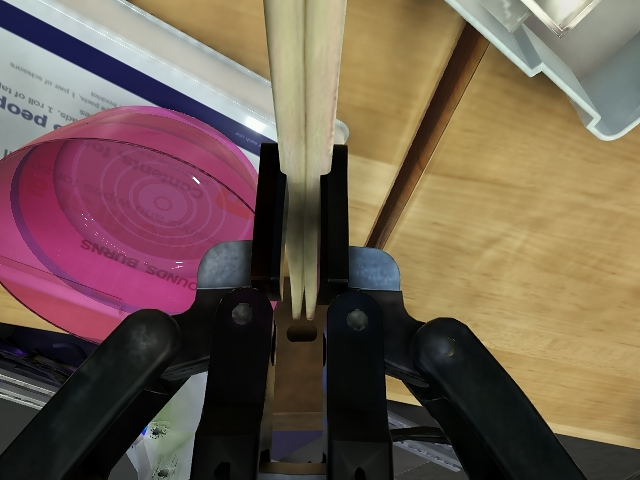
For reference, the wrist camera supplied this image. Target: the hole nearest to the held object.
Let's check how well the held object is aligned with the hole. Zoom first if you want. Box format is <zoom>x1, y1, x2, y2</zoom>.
<zoom>260, 270, 360, 370</zoom>
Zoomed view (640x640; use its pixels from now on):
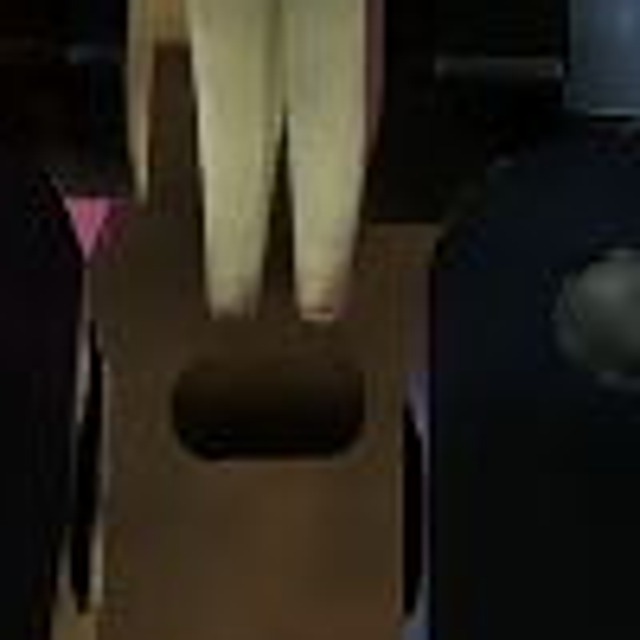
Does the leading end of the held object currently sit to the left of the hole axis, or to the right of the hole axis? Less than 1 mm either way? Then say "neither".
Right
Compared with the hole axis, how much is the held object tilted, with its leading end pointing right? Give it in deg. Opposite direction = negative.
-3
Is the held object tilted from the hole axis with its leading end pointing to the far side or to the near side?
Far side
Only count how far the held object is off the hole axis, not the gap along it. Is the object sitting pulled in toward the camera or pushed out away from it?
Pushed out away from the camera, 7.5 mm.
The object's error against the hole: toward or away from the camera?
Away
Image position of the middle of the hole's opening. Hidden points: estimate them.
(268, 406)
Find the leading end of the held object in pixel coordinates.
(277, 303)
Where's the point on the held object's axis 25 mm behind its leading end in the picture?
(280, 208)
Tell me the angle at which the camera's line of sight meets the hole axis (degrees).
23
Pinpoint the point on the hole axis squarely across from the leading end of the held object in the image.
(266, 398)
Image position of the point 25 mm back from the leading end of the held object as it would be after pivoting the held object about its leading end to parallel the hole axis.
(251, 158)
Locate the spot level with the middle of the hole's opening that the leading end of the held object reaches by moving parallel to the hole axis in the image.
(279, 312)
